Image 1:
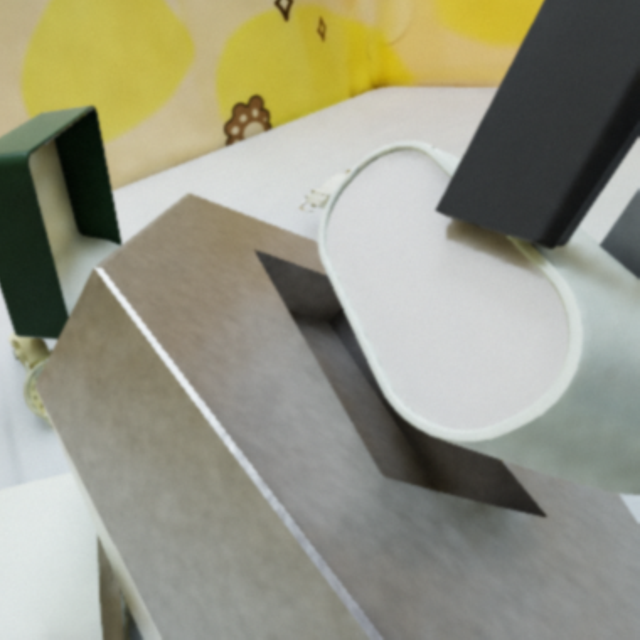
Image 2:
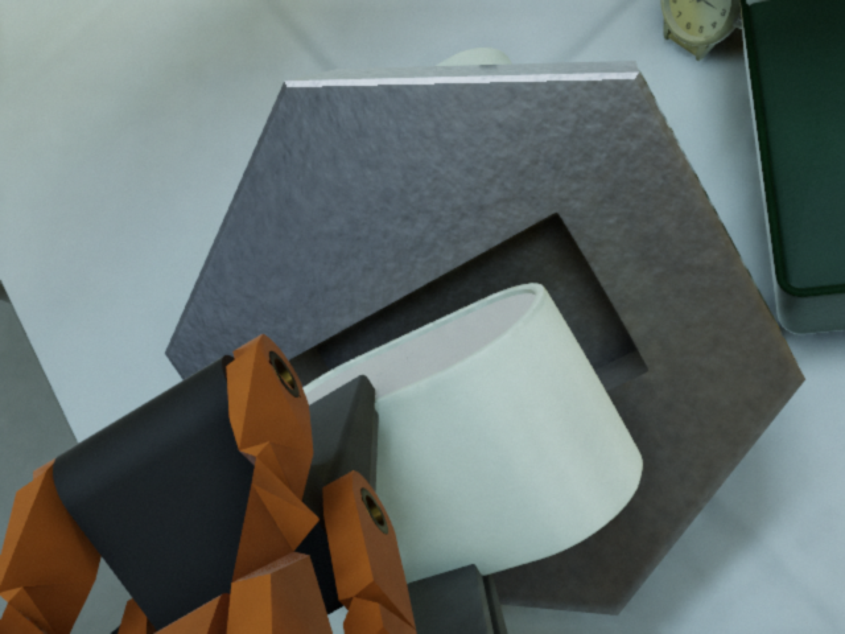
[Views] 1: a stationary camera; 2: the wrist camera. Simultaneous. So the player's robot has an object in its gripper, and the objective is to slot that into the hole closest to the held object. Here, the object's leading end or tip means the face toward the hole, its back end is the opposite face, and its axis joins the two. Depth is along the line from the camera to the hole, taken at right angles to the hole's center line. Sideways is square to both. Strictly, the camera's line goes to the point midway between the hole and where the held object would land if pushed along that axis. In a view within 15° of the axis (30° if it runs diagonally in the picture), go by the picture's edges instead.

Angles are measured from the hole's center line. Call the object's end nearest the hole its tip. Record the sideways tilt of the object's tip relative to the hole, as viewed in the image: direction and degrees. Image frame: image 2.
Right, 4.9°
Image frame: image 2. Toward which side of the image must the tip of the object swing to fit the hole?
Left
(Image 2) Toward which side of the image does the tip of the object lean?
Right
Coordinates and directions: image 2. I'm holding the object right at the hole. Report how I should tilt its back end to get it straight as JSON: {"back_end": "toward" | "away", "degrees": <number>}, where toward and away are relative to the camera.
{"back_end": "toward", "degrees": 7.7}
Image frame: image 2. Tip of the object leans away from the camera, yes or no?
No
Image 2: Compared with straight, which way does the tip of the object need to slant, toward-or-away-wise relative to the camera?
Away from the camera
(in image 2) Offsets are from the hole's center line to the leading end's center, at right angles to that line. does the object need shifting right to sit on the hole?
no
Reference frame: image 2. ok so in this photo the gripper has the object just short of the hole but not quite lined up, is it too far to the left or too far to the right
too far to the right
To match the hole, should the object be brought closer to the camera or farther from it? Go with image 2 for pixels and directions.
Closer
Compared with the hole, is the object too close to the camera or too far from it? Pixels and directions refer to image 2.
Too far
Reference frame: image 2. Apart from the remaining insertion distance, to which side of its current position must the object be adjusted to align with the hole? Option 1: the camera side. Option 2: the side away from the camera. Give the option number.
1
